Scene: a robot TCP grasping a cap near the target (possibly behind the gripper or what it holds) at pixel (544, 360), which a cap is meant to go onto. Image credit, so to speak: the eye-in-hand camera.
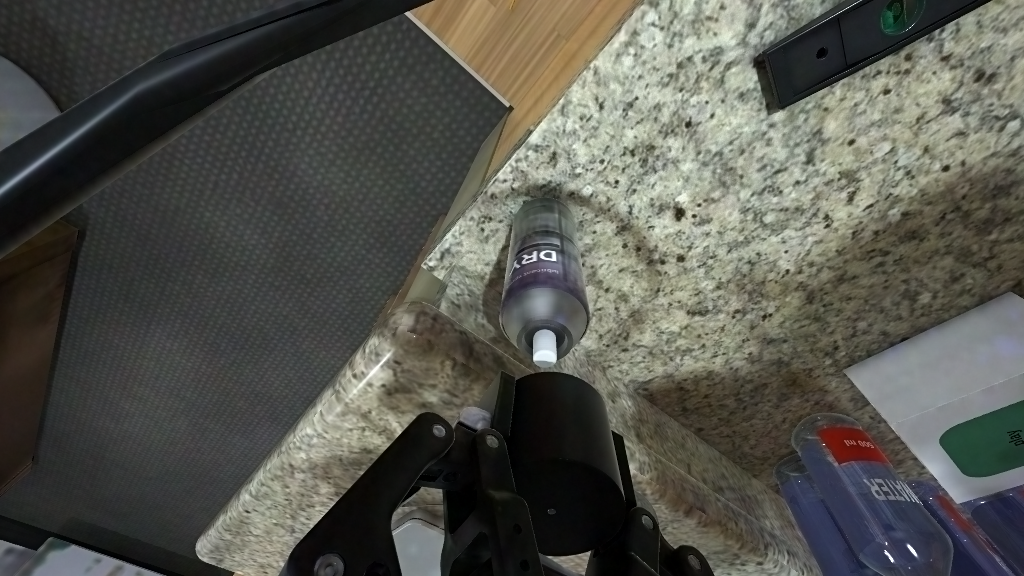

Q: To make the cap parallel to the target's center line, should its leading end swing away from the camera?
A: No

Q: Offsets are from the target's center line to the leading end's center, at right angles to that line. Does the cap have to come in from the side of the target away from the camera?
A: Yes

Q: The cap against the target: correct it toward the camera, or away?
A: toward the camera

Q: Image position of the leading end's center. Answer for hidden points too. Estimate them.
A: (550, 417)

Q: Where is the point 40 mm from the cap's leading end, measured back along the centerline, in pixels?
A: (551, 495)

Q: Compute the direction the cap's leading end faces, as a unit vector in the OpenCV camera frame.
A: [0.07, -0.42, 0.91]

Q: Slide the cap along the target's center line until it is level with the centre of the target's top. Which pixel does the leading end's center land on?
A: (549, 374)

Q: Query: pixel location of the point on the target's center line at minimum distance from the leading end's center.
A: (545, 403)
